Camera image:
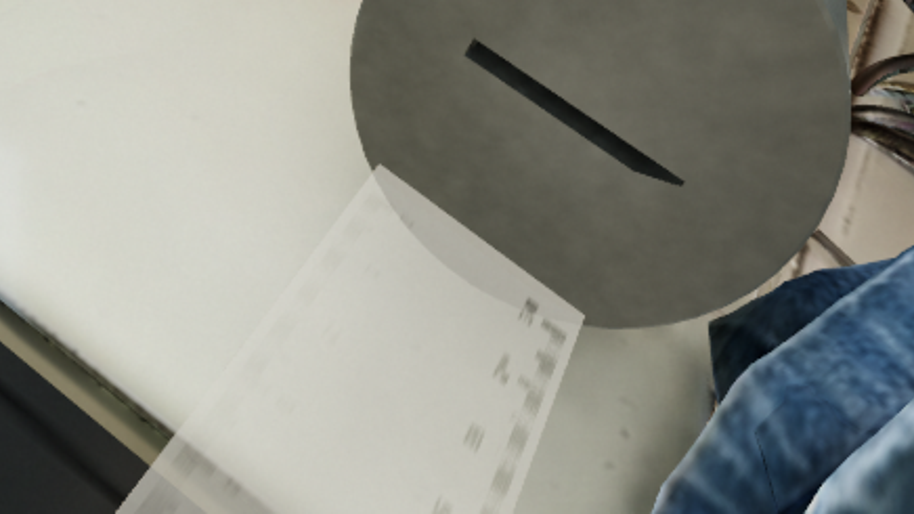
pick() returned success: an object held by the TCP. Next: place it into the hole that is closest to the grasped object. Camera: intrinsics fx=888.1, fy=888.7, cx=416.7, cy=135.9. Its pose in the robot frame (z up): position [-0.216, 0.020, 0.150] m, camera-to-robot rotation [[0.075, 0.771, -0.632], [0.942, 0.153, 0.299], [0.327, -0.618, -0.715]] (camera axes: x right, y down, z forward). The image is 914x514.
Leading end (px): [478, 243]
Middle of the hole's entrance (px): [571, 116]
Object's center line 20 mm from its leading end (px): [419, 352]
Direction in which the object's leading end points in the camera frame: [0.39, -0.54, 0.74]
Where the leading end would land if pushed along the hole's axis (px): [513, 192]

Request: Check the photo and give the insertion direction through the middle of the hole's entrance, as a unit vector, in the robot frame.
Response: [-0.79, 0.56, -0.23]

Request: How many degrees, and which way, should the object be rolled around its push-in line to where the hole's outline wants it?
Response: 5° counterclockwise.

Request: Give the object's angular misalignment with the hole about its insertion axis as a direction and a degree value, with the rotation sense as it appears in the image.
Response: clockwise 5 deg

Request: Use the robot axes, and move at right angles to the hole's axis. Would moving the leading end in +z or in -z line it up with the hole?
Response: +z

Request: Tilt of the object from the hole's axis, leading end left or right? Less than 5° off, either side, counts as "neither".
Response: neither

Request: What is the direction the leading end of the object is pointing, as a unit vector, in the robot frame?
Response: [-0.86, 0.51, -0.07]

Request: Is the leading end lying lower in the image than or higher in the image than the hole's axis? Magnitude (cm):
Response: 1.3 cm lower

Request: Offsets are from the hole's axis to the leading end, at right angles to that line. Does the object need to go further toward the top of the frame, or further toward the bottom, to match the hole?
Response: Further toward the top

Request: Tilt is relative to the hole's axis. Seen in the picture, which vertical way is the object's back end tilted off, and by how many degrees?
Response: Down, 10°

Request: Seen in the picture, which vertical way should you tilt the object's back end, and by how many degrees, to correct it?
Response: Up, 10°

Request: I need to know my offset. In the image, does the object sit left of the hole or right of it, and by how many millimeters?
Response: Left of it, 8 mm

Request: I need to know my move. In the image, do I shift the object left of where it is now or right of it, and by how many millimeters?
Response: Right of it, 8 mm

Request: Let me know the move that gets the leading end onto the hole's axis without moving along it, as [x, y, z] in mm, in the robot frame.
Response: [-2.7, 2.5, 14.9]
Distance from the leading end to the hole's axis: 1.5 cm
